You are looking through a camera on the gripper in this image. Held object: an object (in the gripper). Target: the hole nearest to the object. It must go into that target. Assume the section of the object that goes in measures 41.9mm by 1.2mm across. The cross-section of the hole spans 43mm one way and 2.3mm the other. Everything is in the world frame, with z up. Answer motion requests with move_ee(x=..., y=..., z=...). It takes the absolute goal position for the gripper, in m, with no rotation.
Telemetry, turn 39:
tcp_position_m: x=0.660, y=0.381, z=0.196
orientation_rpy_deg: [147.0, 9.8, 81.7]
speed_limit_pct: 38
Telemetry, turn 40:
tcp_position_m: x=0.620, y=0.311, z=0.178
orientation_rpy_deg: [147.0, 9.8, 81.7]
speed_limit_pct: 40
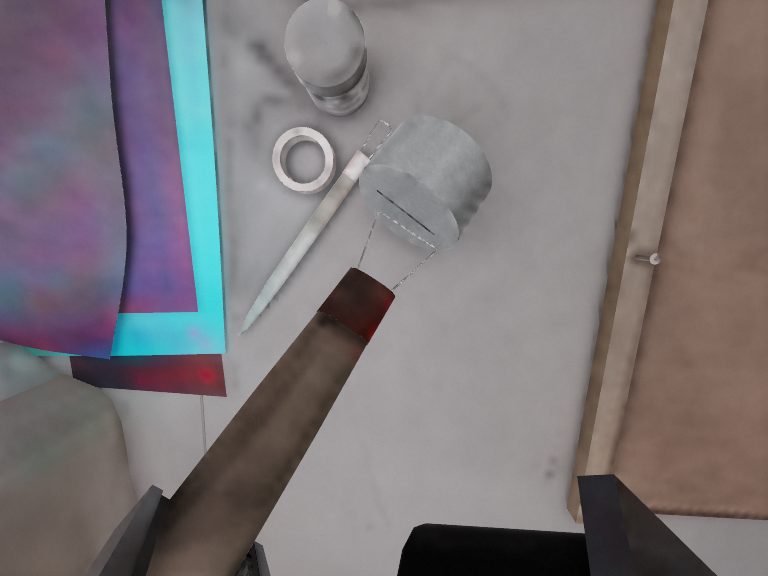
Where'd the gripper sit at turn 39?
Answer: x=0.660, y=0.381, z=0.196
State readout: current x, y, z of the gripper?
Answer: x=0.620, y=0.311, z=0.178
